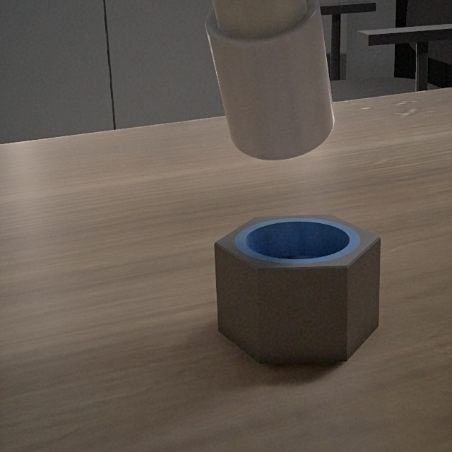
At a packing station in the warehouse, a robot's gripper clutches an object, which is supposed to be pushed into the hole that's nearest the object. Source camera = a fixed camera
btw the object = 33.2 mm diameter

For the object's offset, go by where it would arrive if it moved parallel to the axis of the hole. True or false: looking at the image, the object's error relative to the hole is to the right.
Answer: False
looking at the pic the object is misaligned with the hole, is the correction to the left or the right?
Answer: to the right
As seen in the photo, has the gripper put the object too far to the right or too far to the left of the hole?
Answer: It has put it too far to the left.
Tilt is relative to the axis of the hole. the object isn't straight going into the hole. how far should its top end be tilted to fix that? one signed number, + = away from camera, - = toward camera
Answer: +23°
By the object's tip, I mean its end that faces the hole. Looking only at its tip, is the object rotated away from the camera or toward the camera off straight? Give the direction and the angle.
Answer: Away from the camera, 23°
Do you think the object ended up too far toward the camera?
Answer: No
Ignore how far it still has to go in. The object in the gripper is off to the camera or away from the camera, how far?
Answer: Away from the camera, 3.6 mm.
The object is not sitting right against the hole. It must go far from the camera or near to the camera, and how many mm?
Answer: Near to the camera, by 3.6 mm.
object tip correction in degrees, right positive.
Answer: -7
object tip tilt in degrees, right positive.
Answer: 7
